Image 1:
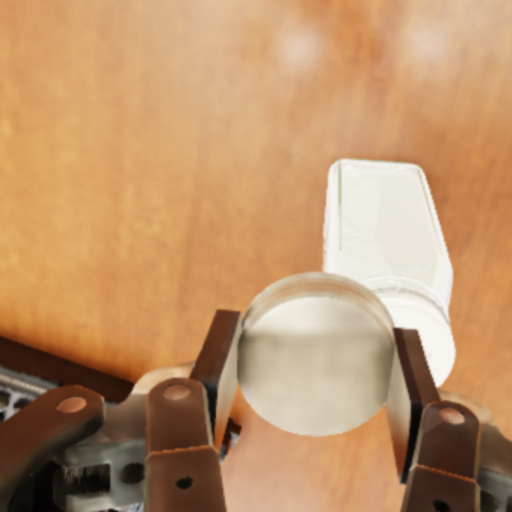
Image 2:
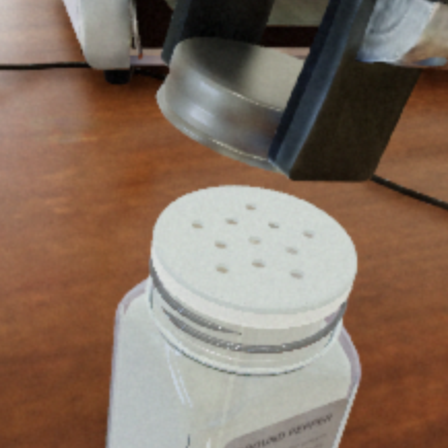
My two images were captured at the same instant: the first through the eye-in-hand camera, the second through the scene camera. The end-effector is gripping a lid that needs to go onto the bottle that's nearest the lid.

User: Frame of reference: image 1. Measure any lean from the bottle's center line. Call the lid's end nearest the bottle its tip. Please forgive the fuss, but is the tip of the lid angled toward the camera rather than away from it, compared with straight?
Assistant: No
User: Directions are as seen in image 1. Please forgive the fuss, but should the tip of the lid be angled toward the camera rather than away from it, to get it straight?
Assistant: Yes
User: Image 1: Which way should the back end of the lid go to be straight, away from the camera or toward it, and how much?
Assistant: Away from the camera, 12.3 degrees.
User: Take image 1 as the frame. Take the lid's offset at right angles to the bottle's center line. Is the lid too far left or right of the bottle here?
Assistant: left
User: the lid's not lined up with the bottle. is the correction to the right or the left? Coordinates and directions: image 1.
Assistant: to the right
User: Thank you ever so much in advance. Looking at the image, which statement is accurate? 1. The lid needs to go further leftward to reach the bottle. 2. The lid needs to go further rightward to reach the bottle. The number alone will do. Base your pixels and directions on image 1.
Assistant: 2
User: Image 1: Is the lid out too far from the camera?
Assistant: No
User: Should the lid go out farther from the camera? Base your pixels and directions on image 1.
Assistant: Yes
